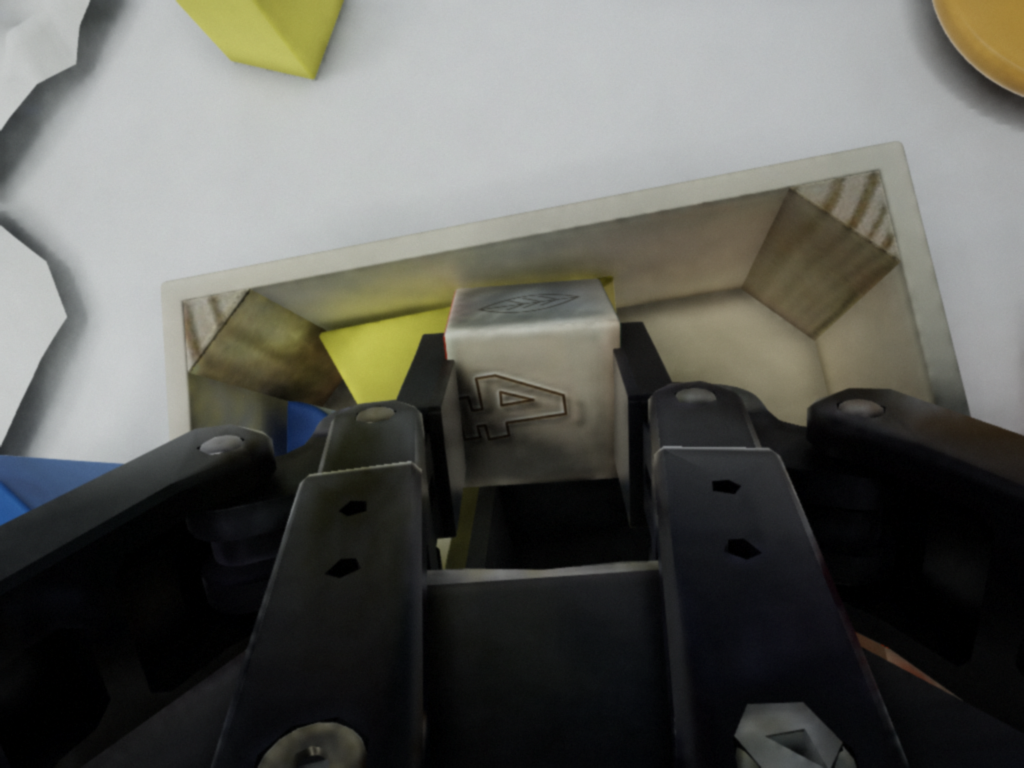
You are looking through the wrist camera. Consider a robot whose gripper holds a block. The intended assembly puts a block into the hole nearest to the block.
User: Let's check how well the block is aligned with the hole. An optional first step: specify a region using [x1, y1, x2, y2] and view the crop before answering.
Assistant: [330, 170, 860, 700]
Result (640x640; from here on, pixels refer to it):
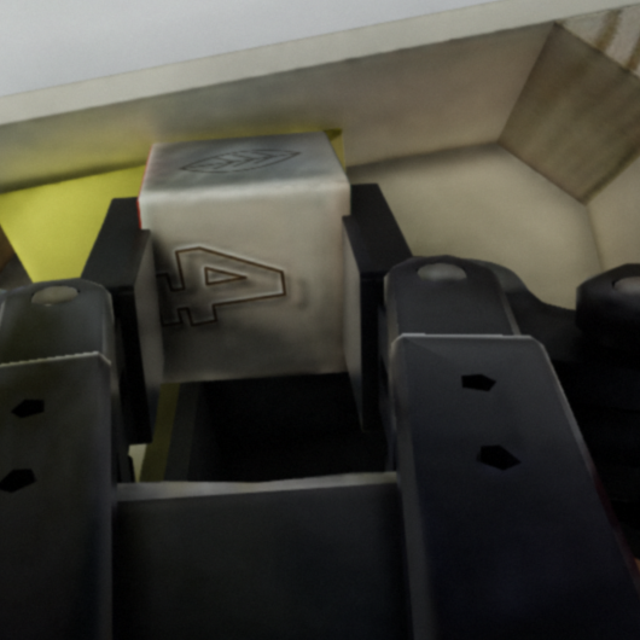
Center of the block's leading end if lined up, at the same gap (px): (289, 379)
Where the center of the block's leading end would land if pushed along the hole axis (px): (259, 369)
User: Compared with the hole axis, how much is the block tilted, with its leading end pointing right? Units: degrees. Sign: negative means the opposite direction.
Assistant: -9
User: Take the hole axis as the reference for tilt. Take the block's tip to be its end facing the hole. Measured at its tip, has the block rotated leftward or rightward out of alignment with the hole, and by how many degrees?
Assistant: Leftward, 9°
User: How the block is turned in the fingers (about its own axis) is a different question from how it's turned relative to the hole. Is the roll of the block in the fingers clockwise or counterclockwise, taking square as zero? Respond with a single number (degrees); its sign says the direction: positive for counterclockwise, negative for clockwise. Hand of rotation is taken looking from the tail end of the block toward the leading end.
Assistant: +1
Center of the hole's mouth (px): (297, 416)
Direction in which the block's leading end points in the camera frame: [0.07, 0.93, 0.37]
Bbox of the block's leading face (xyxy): [156, 292, 354, 387]
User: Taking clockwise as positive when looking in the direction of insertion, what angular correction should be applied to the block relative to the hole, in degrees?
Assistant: 4°
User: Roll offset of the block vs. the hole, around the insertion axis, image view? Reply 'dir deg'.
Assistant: ccw 4
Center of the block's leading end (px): (250, 335)
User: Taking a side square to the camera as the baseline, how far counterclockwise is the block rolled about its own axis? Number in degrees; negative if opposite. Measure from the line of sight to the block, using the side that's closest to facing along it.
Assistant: +1
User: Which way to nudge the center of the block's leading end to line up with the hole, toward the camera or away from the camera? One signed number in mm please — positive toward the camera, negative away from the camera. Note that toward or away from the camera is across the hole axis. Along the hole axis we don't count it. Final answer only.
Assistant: +16.2
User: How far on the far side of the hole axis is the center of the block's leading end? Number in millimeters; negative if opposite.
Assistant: +16.2
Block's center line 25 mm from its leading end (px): (241, 189)
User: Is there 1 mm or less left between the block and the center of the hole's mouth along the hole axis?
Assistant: No
